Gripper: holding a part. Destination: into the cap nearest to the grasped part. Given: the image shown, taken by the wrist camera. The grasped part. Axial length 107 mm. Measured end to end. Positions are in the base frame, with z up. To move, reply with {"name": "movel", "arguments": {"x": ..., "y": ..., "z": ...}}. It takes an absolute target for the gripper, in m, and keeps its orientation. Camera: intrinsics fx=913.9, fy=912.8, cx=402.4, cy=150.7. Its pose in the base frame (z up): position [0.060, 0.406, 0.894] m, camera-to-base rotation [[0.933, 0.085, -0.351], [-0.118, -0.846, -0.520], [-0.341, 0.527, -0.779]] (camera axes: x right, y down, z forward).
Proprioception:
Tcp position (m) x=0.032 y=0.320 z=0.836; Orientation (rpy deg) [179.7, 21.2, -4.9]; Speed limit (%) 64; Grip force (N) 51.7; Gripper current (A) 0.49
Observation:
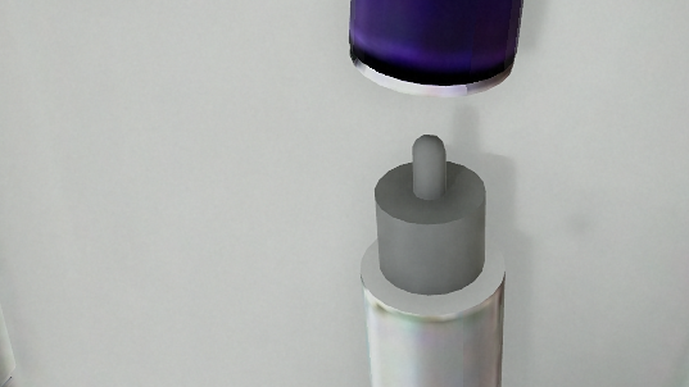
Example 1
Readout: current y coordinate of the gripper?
0.320
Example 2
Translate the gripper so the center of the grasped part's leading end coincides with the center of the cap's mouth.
{"name": "movel", "arguments": {"x": 0.032, "y": 0.327, "z": 0.834}}
